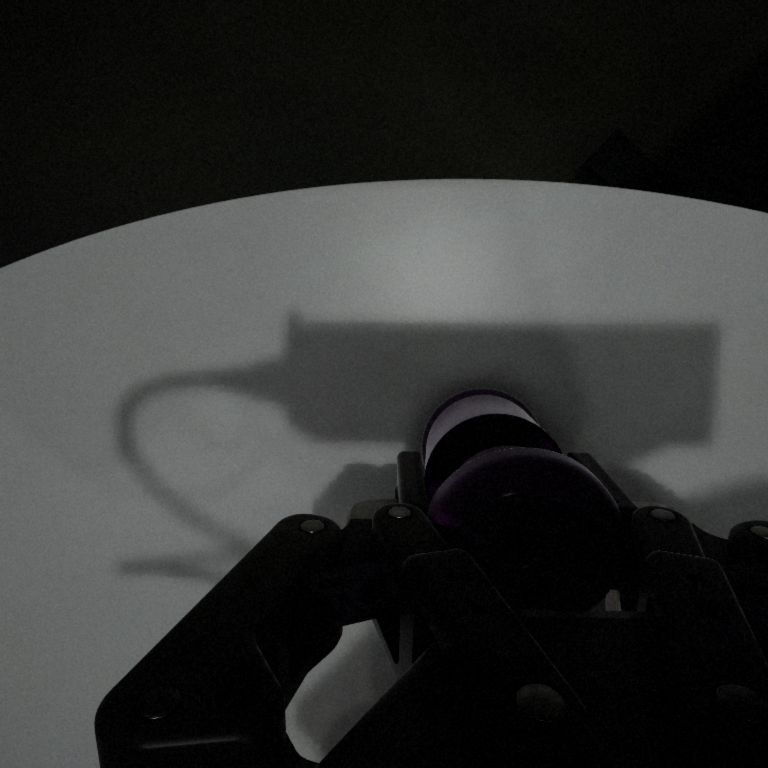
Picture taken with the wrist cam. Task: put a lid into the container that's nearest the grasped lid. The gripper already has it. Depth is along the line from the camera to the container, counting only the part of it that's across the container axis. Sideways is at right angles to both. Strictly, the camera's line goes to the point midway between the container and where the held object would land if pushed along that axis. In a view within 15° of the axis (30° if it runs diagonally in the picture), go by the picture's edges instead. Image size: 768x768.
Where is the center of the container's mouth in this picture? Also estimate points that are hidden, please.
(496, 485)

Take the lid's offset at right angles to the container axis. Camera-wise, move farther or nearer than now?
Farther

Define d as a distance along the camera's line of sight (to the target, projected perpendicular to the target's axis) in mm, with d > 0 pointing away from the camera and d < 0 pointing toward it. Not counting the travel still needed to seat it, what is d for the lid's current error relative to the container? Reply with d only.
-1.5

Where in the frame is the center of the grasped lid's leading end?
(504, 494)

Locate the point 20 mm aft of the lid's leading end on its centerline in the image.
(519, 538)

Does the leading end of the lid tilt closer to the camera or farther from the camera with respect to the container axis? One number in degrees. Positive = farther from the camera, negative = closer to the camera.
-14

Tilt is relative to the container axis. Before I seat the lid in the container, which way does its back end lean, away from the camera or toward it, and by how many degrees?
Away from the camera, by 14 degrees.

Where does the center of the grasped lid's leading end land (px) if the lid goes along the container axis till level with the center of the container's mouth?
(497, 479)

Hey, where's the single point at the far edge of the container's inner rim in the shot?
(520, 546)

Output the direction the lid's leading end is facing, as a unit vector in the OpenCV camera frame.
[0.02, -0.34, 0.94]

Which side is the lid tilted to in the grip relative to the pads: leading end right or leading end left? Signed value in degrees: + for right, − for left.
0
